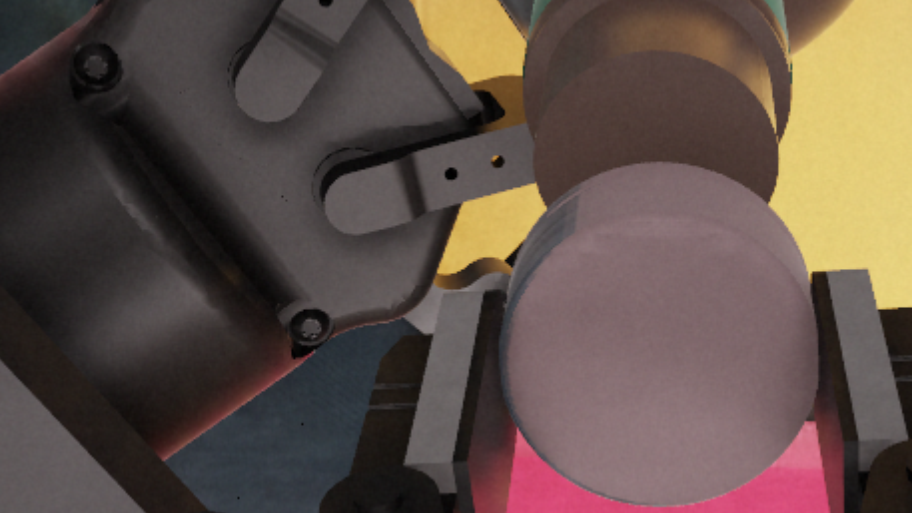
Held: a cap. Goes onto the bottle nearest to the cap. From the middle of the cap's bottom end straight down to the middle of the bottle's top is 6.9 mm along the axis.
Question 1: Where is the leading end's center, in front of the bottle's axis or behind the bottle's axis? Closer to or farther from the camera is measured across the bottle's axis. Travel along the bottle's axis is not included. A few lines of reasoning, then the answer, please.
Leading end at [659, 305], bottle at [655, 164]
Gap along the axis ≈ 6.9 mm
Pushed straight on, it lands at [659, 278]
Its miss has a component of 113.2 px away from the viewer
Scale that way ≈ 6.65 px/mm
Offset = 113.2 / 6.65 = 17.0 mm
So: behind

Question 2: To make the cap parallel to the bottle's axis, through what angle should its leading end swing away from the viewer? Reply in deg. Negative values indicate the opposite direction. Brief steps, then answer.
Leading end at [659, 305]
20 mm back along its center line: [659, 369]
If it were straight, that would be at [660, 395]
The difference has a component of 24.3 px toward the viewer
At about 6.87 px/mm, that's 24.3 / 6.87 = 3.5 mm
Its rear end leans asin(3.5 / 20) = 10° that way, so its leading end points away from the viewer
So: -10

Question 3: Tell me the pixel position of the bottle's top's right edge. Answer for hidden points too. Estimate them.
[779, 163]

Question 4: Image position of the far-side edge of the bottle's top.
[656, 270]

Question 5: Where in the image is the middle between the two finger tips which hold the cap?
[659, 368]

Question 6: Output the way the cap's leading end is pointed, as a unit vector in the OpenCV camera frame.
[0.02, -0.37, 0.93]
